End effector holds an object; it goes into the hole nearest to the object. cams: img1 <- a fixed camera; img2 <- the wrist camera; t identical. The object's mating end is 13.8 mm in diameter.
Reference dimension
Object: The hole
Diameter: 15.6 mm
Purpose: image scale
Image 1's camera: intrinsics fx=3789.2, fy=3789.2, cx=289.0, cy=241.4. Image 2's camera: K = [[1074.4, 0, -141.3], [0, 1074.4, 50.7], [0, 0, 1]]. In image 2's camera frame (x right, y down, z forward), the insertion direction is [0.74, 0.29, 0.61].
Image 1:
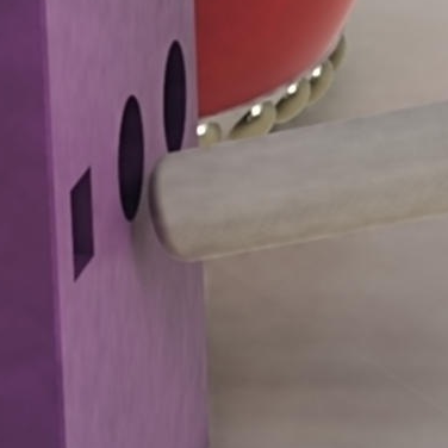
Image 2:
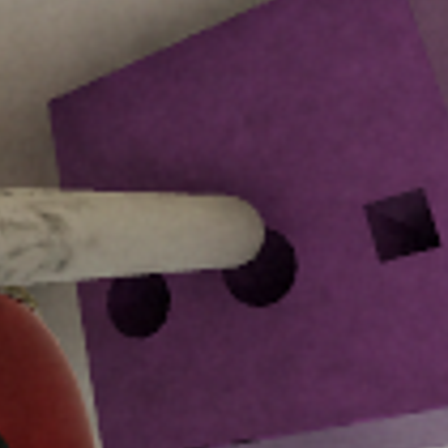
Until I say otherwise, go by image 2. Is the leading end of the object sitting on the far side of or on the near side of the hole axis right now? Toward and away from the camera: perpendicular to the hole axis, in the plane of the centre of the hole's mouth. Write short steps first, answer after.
Image 2: leading end at (234, 230), hole at (258, 266)
Image 1: leading end at (160, 210), hole at (131, 158)
Let g be the gap along the axis, d the offset away from image 2's camera, and s the offset downward in image 2
s ≈ -5.0 mm
In image 2 it looks 6.1 mm out along the axis: 0.49 g + 0.87 d + 0.02 s = 6.1
In image 1 it looks 3.7 mm out along the axis: 0.98 g + 0.19 d + 0.06 s = 3.7
Solving: g = 3.0 mm, d = 5.4 mm
Final answer: Far side
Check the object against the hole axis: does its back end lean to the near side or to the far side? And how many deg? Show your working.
Leading end at (234, 230)
50 mm back along its center line: (106, 234)
If it were straight, that would be at (80, 175)
The difference has a component of 38.9 px to the near side
At about 4.86 px/mm, that's 38.9 / 4.86 = 8.0 mm
Its back end leans asin(8.0 / 50) = 9° that way, so its leading end points to the far side
Final answer: Near side, 9°
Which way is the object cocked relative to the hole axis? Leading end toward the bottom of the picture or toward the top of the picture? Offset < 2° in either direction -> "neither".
Up
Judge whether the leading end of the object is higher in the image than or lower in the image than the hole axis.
Higher
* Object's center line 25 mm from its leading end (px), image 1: (352, 175)
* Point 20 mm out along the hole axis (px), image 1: (291, 161)
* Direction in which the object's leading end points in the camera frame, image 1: [-0.95, 0.17, 0.27]
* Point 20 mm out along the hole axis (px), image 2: (203, 248)
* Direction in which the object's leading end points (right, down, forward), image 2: [0.67, 0.11, 0.73]
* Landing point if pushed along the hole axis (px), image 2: (242, 233)
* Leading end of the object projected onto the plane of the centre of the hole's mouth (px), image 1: (136, 210)
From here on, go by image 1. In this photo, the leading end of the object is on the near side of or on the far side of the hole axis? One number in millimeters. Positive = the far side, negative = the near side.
3.7
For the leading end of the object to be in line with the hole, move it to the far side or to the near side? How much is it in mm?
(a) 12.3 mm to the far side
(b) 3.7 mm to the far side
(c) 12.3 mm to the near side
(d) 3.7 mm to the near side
d
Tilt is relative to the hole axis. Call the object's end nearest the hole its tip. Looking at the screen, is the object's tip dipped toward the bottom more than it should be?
Yes
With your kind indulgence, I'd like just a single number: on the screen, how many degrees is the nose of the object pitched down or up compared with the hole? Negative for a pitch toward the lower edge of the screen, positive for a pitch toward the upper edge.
-11°
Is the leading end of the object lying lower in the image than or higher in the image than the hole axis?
Lower
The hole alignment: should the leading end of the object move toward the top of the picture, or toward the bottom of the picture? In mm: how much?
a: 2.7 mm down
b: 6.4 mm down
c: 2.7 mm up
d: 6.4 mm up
d
